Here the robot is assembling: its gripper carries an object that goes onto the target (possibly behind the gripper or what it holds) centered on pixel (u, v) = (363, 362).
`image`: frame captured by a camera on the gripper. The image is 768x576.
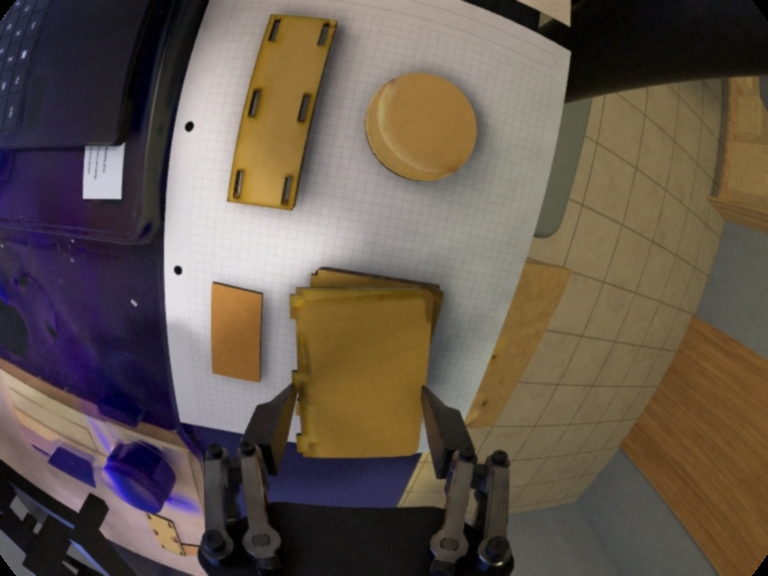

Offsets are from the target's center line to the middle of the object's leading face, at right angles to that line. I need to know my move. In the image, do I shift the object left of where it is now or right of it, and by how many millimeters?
Right of it, 3.1 mm
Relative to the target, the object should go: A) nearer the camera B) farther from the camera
A
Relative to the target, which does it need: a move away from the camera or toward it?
toward
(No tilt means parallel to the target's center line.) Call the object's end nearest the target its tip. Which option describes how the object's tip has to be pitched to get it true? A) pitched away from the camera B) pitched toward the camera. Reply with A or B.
B
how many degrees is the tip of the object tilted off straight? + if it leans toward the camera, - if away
-11°
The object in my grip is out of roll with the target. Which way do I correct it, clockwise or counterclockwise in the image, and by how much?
Clockwise, by 8°.
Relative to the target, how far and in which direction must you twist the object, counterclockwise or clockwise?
Twist it 8° clockwise.
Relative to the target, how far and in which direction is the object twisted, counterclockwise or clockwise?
It's twisted 8° counterclockwise.
